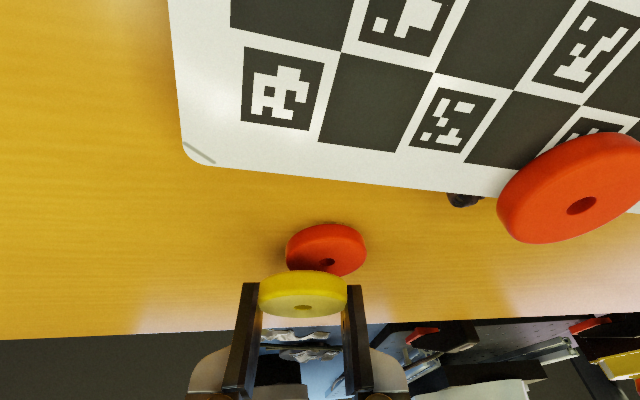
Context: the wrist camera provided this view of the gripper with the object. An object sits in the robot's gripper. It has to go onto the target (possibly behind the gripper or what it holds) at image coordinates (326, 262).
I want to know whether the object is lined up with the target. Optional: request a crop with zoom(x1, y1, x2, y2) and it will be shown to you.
zoom(170, 120, 400, 350)
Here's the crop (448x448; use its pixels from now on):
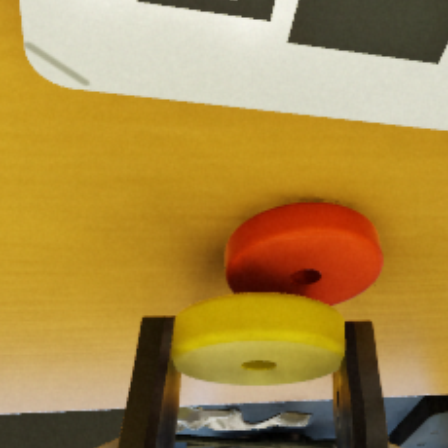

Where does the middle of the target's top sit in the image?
[305, 277]

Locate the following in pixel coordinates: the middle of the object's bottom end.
[259, 322]

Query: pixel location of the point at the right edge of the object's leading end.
[345, 320]

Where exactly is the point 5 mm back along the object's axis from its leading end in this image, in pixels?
[259, 345]

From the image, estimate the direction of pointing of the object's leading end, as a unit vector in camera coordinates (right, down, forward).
[-0.02, -0.82, 0.58]

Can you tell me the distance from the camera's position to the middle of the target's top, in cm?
13.7 cm

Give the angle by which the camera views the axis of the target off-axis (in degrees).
61°

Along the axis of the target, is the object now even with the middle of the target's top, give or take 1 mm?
No

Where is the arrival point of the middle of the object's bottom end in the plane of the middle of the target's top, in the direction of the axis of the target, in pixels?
[256, 276]

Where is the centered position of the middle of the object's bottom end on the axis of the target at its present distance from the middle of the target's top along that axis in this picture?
[311, 323]

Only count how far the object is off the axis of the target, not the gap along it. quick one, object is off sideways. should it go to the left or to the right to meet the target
to the right

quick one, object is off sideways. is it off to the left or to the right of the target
to the left

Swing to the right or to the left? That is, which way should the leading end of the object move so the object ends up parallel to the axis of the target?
Left

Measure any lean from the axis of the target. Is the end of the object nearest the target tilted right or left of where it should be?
right

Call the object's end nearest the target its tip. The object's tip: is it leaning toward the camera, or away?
toward

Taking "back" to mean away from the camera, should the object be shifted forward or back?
back

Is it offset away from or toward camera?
Toward
